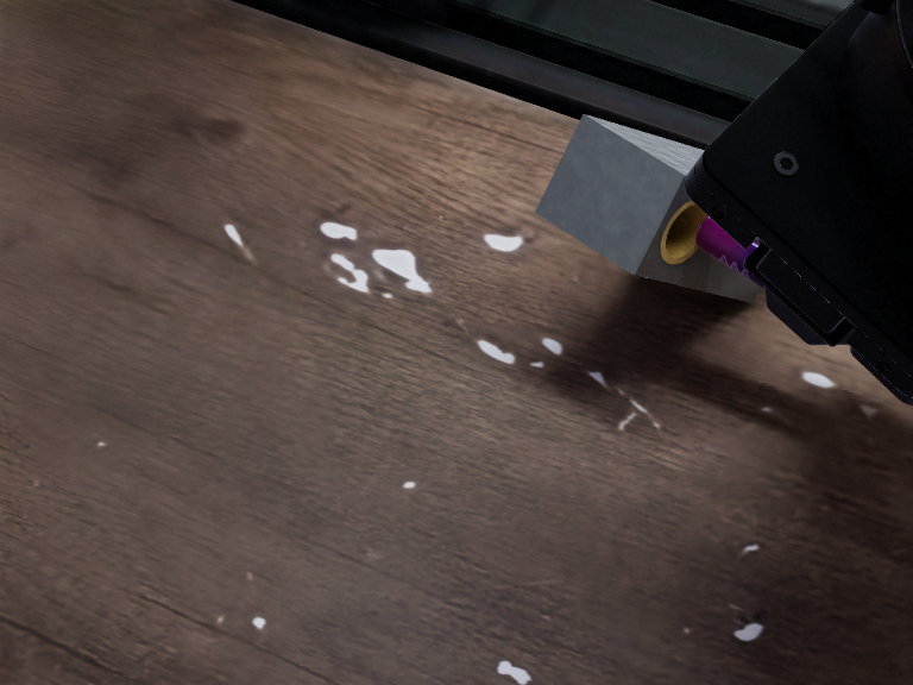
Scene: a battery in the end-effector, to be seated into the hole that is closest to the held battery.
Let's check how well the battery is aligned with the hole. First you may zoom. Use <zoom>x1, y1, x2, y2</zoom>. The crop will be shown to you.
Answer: <zoom>630, 170, 770, 310</zoom>
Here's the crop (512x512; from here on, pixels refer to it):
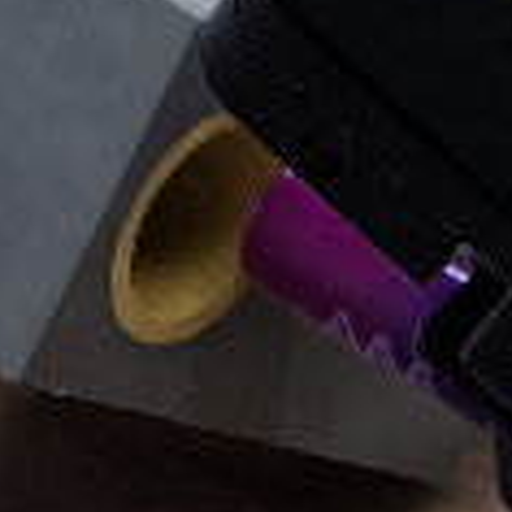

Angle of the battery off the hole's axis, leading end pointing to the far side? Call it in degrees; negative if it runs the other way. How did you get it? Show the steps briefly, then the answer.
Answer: If it were straight, the battery would be seen about 58° from end-on
It's seen about 68° from end-on
Its back end leans 68 - 58 = 10° to the far side, so its leading end points to the near side
So: -10

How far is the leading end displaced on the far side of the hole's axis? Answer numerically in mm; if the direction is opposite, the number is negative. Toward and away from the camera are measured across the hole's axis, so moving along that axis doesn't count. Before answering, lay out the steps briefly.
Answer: Leading end at x=281, y=207, hole at x=206, y=223
Gap along the axis ≈ 0.9 mm
Pushed straight in, it lands at x=270, y=200
Its miss has a component of 42.8 px to the far side
Scale that way ≈ 8.53 px/mm
Offset = 42.8 / 8.53 = 5.0 mm
So: 5.0
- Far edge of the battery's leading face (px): x=307, y=222
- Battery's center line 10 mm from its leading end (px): x=408, y=286
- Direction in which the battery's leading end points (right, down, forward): [-0.76, -0.51, 0.40]
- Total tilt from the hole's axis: 11 deg
